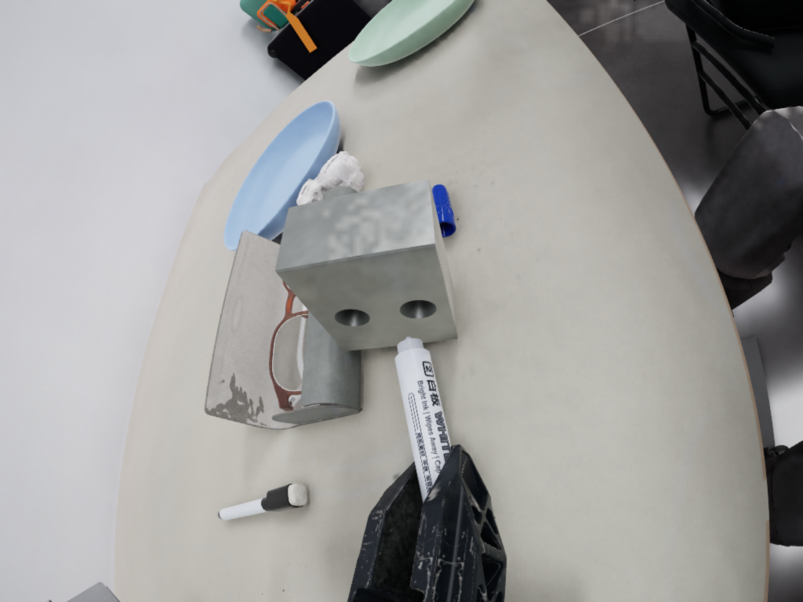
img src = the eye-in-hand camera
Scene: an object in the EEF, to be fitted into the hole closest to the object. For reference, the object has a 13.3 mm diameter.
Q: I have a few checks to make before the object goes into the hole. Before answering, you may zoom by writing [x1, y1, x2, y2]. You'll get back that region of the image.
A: [280, 240, 500, 460]
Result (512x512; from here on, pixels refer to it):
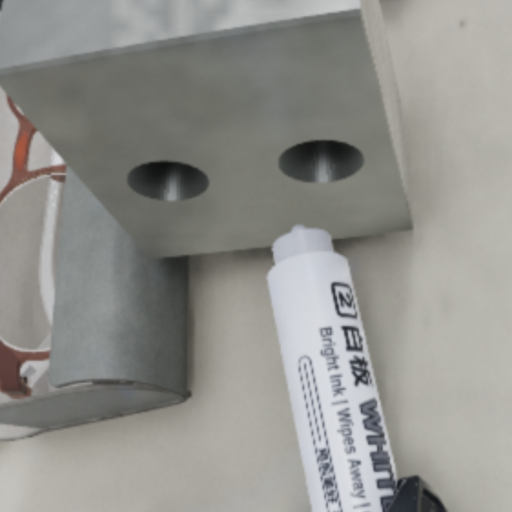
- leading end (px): (297, 225)
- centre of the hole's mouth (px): (321, 162)
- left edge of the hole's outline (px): (278, 163)
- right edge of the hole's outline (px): (364, 160)
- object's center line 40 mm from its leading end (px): (347, 458)
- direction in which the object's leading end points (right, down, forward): [-0.18, -0.84, 0.52]
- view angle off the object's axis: 64 degrees
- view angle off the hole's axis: 60 degrees
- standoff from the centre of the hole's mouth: 11.5 mm
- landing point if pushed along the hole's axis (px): (296, 165)
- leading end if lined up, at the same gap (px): (323, 222)
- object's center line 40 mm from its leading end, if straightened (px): (304, 463)
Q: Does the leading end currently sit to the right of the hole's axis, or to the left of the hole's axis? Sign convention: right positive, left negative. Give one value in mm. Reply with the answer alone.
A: -4.3
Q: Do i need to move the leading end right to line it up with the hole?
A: yes
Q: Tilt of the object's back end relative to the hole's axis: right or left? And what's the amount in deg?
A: right, 9 degrees
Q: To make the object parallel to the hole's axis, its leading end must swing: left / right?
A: right
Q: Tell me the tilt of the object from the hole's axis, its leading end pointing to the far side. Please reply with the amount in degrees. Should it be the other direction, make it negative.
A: 0
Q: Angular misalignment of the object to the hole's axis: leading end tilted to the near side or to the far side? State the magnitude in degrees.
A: 0 degrees
